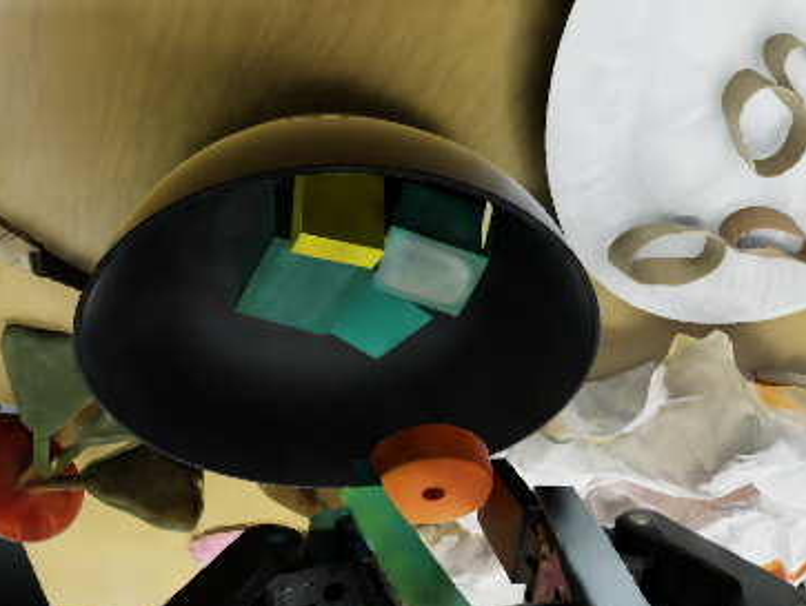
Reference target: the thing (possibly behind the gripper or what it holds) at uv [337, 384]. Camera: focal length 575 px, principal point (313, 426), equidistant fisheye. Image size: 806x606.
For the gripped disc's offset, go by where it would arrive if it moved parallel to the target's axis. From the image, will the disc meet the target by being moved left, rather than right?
Yes
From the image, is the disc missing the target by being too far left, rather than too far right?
No
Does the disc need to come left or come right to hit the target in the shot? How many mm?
Left, 26.1 mm
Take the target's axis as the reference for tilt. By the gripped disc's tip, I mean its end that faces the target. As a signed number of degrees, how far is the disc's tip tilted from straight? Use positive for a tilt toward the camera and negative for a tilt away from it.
-9°
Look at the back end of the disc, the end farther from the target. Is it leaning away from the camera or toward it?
Toward it
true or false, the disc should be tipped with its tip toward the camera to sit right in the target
true
